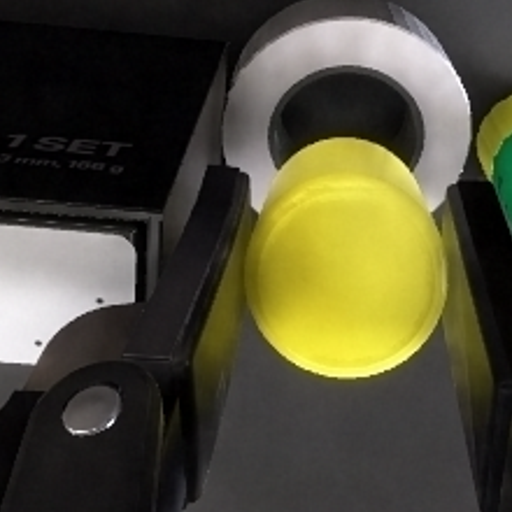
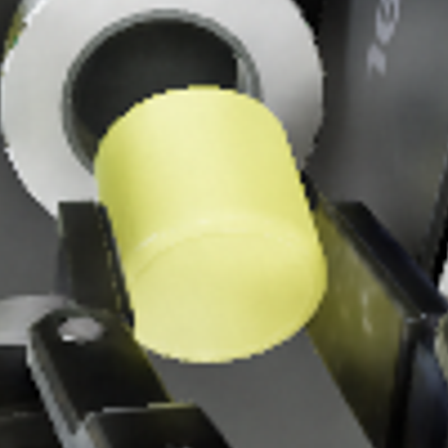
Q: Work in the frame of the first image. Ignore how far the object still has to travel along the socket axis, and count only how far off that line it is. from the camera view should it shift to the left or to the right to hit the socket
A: to the right
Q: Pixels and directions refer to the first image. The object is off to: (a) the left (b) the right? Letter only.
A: a
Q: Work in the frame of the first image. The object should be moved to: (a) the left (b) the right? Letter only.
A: b
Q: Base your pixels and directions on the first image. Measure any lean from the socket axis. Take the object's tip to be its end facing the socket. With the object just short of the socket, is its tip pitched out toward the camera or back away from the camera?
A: Back away from the camera
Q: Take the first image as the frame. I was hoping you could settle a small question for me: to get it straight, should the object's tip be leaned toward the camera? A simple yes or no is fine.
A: Yes
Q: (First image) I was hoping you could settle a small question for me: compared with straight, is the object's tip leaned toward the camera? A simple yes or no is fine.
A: No
